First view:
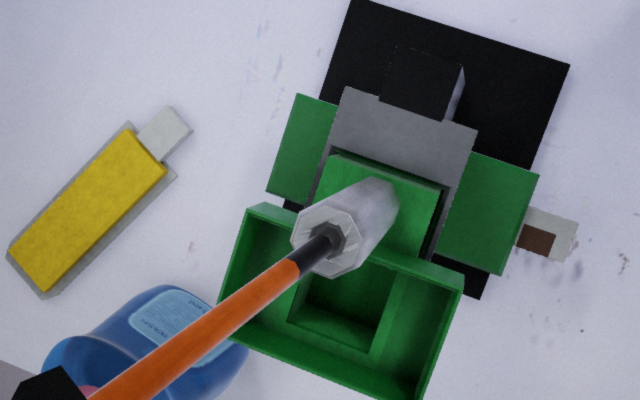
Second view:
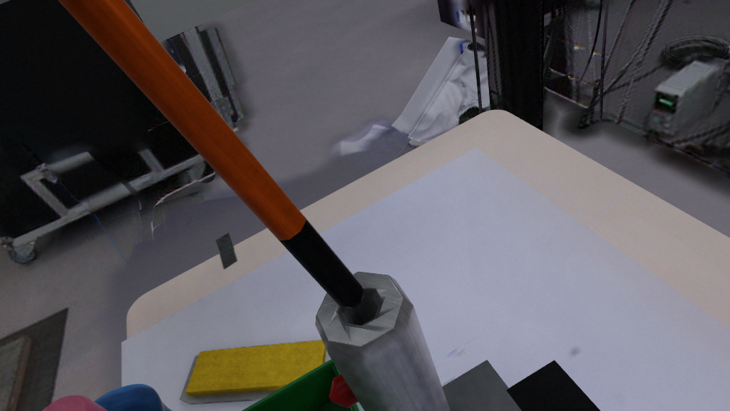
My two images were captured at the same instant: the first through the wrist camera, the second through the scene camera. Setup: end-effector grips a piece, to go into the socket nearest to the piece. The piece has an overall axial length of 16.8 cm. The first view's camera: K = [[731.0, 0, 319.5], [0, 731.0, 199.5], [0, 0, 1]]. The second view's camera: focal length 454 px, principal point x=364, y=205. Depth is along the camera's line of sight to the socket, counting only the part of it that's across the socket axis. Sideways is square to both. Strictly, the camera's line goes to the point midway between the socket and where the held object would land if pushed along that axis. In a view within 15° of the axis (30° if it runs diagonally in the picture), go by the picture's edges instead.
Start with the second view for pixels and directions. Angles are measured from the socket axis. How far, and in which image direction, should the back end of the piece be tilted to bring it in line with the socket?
11° to the right

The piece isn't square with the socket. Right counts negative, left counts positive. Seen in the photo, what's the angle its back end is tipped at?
11°

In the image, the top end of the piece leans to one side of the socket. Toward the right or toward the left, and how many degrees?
Toward the left, 11°

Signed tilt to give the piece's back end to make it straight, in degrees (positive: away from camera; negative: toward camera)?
-7°
